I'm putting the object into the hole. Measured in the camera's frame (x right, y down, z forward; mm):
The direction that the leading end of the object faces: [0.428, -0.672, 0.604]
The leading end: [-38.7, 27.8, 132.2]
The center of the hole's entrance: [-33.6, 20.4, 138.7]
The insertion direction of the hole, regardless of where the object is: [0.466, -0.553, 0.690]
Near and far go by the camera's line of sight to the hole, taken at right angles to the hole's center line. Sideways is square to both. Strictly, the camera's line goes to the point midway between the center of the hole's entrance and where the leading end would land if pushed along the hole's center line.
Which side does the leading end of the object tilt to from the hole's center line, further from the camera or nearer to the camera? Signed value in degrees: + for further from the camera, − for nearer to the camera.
-6
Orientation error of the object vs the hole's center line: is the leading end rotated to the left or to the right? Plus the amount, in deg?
left, 7 deg
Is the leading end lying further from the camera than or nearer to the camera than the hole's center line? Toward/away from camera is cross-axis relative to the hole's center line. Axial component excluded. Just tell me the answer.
further
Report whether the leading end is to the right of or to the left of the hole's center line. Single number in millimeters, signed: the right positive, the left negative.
1
